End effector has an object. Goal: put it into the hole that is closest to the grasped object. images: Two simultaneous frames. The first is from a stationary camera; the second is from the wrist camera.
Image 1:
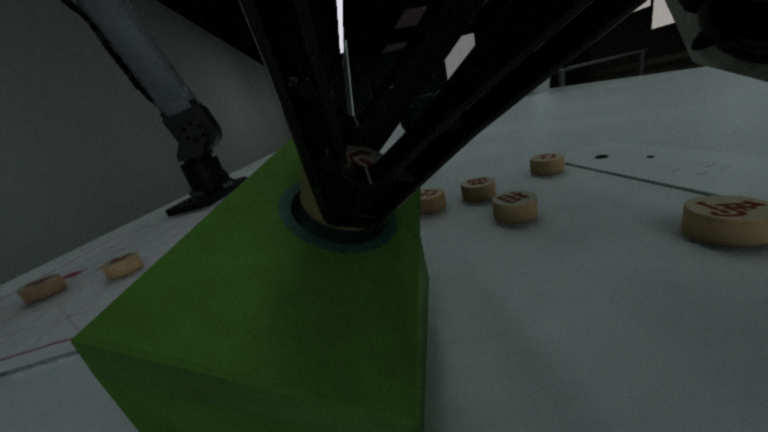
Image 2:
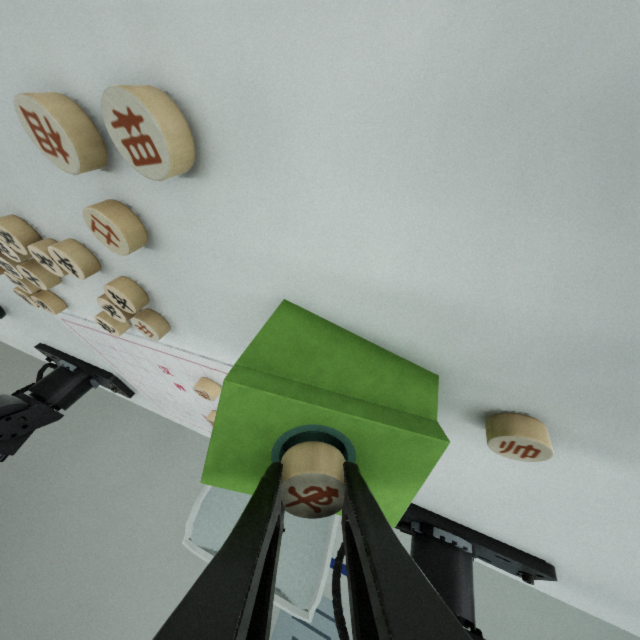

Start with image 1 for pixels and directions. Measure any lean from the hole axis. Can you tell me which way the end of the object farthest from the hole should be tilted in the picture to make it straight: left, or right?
Right
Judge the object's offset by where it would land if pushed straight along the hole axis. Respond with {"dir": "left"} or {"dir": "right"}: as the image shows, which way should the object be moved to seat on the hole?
{"dir": "left"}
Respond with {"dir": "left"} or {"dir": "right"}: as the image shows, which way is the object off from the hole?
{"dir": "right"}
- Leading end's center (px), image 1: [346, 202]
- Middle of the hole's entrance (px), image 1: [340, 210]
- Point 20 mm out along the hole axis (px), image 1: [355, 146]
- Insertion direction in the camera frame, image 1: [-0.27, 0.77, 0.57]
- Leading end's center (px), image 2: [313, 463]
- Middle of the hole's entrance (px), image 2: [313, 458]
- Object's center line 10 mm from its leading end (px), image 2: [312, 490]
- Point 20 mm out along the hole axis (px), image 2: [311, 513]
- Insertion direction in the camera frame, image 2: [0.01, -0.33, 0.94]
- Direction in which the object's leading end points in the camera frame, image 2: [-0.01, -0.39, 0.92]
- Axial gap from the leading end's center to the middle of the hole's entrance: 2.8 mm
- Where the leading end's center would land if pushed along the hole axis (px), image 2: [313, 456]
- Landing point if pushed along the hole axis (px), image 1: [344, 210]
